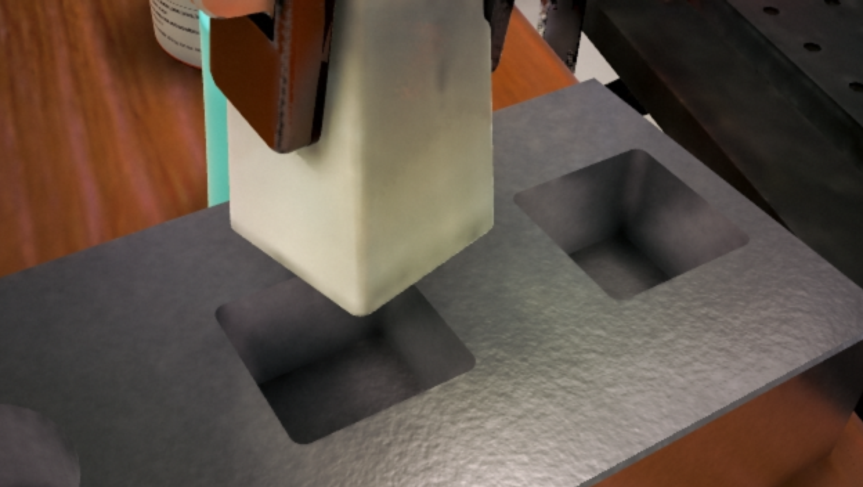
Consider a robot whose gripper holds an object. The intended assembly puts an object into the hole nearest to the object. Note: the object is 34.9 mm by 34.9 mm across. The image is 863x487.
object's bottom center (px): (362, 227)
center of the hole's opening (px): (343, 336)
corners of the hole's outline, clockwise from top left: (210, 309), (381, 244), (481, 365), (297, 449)
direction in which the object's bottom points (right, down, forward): [-0.02, 0.76, 0.65]
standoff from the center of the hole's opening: 18.3 mm
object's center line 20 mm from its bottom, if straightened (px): (362, 138)
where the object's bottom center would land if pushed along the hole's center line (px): (363, 298)

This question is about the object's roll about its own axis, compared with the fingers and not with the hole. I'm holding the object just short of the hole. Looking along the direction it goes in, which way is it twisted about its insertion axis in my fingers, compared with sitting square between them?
Counterclockwise

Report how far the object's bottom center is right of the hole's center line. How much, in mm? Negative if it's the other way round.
+4.0

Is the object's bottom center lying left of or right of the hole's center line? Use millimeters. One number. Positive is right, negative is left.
+4.0

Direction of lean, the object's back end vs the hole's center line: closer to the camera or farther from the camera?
farther

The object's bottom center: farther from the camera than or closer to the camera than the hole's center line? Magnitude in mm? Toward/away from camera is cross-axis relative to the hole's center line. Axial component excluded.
9.8 mm farther

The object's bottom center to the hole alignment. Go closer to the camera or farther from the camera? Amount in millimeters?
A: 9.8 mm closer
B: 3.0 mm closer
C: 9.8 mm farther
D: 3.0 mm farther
A

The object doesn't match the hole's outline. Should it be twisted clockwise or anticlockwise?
clockwise

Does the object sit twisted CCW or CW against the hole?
It sits twisted 15° CCW.

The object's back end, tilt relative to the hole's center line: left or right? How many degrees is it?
1° left

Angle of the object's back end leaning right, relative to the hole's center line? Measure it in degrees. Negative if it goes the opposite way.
-1
